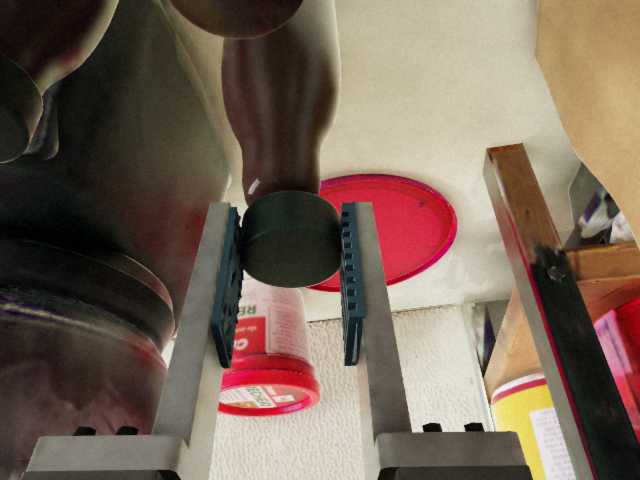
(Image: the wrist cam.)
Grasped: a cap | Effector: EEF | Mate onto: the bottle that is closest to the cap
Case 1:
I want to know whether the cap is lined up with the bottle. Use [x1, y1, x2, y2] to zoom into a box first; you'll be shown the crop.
[250, 120, 400, 270]
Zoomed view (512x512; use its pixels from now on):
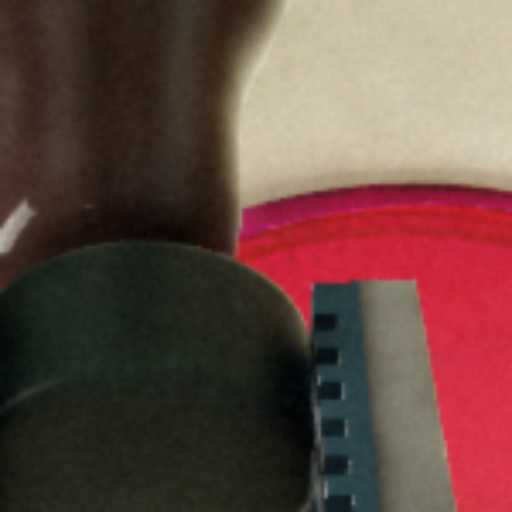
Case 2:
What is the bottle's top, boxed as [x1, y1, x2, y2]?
[1, 218, 215, 348]
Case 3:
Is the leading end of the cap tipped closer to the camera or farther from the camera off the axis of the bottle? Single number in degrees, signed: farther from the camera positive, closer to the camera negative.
4
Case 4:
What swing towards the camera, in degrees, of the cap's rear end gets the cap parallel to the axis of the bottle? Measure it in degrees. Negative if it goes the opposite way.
-4
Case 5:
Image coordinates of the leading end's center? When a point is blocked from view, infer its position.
[142, 354]
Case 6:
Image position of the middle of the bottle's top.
[108, 287]
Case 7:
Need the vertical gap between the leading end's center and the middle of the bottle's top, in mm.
10.6
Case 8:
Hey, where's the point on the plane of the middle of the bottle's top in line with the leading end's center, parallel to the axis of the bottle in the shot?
[141, 265]
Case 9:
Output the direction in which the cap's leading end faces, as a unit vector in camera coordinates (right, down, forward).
[-0.04, -0.79, 0.61]
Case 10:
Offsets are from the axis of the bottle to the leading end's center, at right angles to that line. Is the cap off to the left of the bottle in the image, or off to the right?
It's off to the right.
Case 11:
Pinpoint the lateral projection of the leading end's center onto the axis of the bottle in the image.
[108, 375]
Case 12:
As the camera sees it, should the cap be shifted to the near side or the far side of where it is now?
the far side
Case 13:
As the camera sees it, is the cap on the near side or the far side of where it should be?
the near side
